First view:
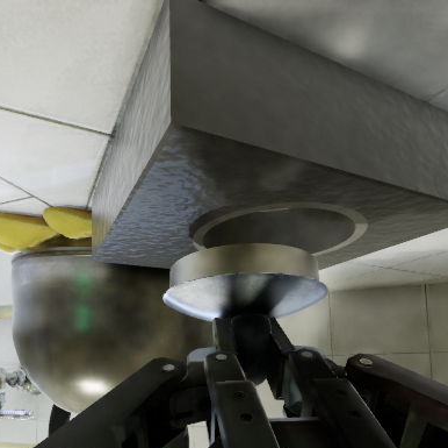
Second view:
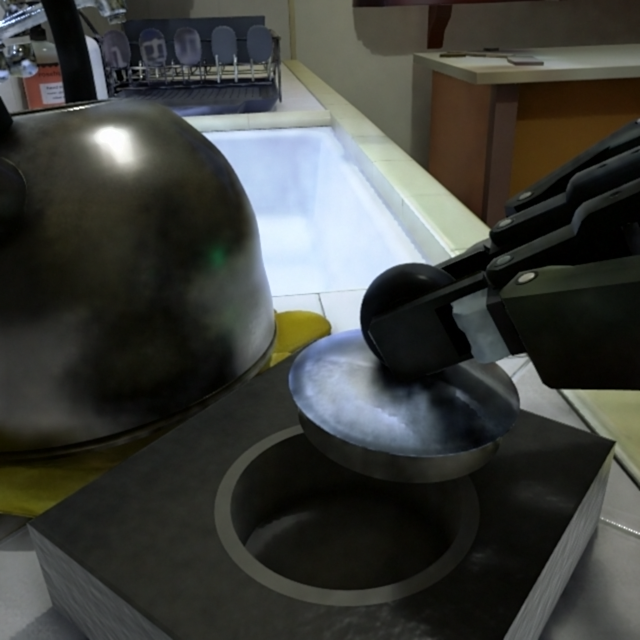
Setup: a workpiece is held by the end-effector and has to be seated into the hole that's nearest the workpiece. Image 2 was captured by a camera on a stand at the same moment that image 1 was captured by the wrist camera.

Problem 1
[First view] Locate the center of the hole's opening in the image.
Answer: (275, 239)
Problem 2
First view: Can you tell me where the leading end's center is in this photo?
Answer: (242, 272)
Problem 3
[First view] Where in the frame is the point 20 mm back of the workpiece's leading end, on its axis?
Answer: (243, 314)
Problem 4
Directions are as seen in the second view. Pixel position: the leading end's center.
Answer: (398, 413)
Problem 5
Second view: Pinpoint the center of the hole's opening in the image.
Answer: (345, 495)
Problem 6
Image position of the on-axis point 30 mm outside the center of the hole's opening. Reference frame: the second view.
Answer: (344, 420)
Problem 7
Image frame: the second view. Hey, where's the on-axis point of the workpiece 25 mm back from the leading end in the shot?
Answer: (407, 349)
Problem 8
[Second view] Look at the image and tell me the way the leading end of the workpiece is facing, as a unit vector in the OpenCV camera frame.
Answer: [-0.05, 0.89, 0.46]
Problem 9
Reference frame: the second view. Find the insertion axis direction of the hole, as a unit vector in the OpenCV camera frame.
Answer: [0.03, 0.89, 0.45]
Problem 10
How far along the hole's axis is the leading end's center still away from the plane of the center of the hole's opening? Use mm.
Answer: 21 mm
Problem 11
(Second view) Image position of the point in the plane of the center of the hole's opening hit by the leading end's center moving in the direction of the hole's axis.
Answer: (397, 462)
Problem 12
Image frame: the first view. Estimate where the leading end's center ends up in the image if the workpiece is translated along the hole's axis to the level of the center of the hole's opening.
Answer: (241, 229)
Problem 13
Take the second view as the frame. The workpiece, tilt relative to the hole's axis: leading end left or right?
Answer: Left
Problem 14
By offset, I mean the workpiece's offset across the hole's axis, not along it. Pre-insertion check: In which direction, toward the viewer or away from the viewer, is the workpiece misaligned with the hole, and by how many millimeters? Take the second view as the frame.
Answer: Away from the viewer, 17 mm
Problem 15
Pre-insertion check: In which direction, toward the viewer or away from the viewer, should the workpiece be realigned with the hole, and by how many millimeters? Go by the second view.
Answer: Toward the viewer, 17 mm
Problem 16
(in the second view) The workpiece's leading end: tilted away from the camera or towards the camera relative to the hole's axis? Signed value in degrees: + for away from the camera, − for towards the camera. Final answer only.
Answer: 0.4
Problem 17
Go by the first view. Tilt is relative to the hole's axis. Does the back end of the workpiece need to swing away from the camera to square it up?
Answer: Yes
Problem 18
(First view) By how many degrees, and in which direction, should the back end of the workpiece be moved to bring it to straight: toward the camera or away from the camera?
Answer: 4.6°, away from the camera
